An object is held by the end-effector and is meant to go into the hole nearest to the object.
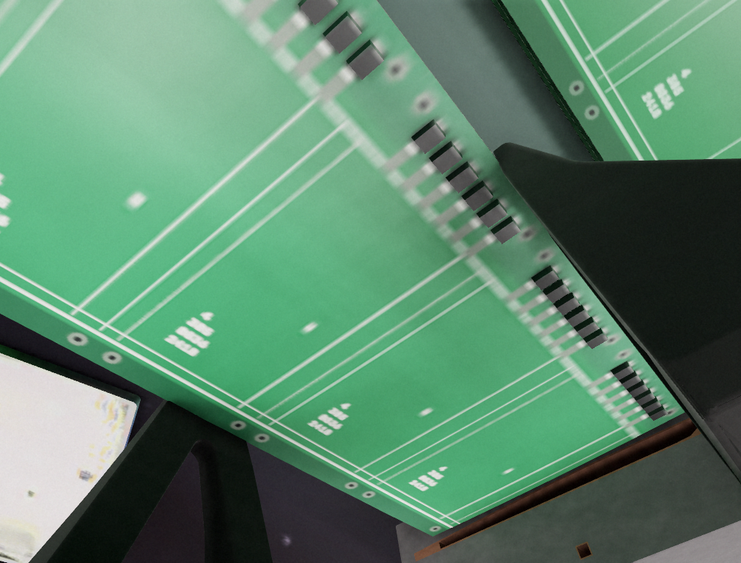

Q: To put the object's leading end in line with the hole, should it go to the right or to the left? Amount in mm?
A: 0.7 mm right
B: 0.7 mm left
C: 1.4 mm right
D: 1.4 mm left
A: C
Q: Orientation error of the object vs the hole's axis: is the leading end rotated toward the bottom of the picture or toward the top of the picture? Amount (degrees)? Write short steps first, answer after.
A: Leading end at [548, 477]
50 mm back along its center line: [451, 401]
If it were straight, that would be at [452, 403]
The difference has a component of 2.5 px toward the top of the picture
At about 3.84 px/mm, that's 2.5 / 3.84 = 0.7 mm
Its rear end leans asin(0.7 / 50) = 1° that way, so its leading end points toward the bottom of the picture
Answer: 1 degree down
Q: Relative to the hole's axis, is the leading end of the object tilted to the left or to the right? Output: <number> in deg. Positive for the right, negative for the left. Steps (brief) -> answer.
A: Leading end at [548, 477]
50 mm back along its center line: [451, 401]
If it were straight, that would be at [452, 403]
The difference has a component of 1.5 px to the left
At about 3.97 px/mm, that's 1.5 / 3.97 = 0.4 mm
Its rear end leans asin(0.4 / 50) = 0° that way
Answer: 0
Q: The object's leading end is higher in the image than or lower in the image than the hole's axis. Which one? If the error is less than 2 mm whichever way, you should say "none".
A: higher
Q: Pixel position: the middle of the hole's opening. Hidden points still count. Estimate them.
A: [558, 487]
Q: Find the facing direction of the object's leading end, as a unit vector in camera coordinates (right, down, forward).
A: [0.63, 0.54, 0.56]
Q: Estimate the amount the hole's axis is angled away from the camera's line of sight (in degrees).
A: 29
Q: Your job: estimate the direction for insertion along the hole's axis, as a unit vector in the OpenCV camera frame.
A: [0.62, 0.54, 0.57]
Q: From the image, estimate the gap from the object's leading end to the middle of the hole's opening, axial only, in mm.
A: 2.2
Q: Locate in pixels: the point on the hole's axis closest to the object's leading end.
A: [555, 485]
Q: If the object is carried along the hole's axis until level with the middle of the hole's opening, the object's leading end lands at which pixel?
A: [551, 480]
